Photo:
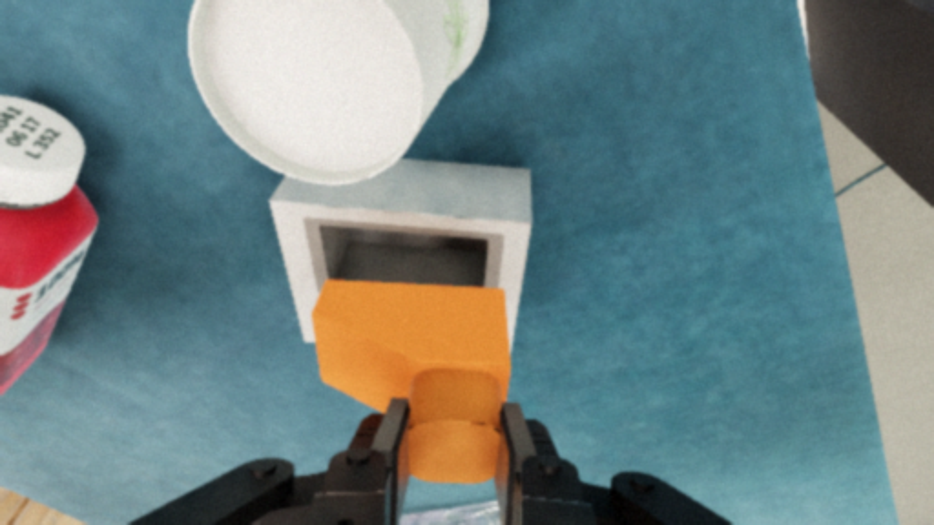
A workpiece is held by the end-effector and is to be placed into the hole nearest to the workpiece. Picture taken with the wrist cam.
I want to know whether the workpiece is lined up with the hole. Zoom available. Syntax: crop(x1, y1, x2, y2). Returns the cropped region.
crop(270, 90, 620, 440)
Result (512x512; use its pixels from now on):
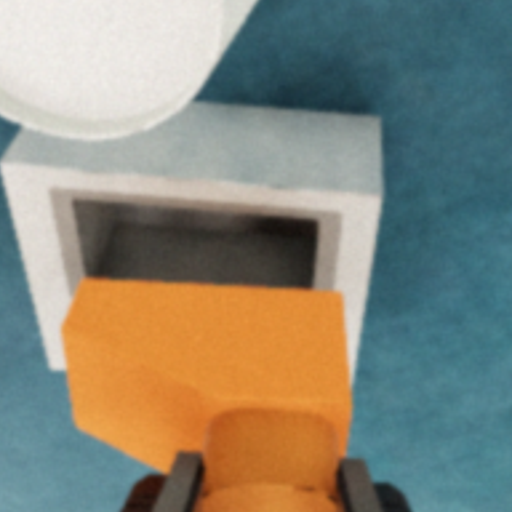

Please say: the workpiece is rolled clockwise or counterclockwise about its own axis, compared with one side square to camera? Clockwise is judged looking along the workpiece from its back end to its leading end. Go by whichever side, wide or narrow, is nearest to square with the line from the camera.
Counterclockwise

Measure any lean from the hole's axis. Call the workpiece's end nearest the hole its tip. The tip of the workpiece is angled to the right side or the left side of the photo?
It is angled to the left side.

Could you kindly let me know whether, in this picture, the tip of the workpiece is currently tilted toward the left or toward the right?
The tip is tilted toward the left.

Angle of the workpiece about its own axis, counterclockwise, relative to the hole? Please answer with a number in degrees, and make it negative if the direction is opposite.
0

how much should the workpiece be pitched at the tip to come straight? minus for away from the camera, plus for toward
+8°

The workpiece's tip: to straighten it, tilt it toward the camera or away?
Toward, by 8°.

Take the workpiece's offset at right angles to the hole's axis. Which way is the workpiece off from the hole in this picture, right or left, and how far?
Right, 8.6 mm

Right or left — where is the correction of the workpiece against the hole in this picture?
Left

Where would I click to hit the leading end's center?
(212, 335)

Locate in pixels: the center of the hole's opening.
(197, 258)

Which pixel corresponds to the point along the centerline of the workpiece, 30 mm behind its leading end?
(199, 423)

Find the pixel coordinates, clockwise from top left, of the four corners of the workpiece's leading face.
(79, 277), (343, 290), (331, 387), (91, 375)

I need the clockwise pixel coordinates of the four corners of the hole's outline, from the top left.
(71, 198), (320, 219), (311, 312), (88, 292)

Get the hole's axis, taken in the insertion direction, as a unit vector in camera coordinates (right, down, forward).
[0.08, -0.65, 0.75]

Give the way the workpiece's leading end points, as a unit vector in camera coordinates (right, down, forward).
[0.01, -0.56, 0.83]

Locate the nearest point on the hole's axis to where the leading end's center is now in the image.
(178, 330)

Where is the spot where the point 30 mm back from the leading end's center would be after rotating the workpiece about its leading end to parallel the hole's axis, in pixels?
(191, 433)

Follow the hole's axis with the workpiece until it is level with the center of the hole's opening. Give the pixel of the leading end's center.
(227, 262)
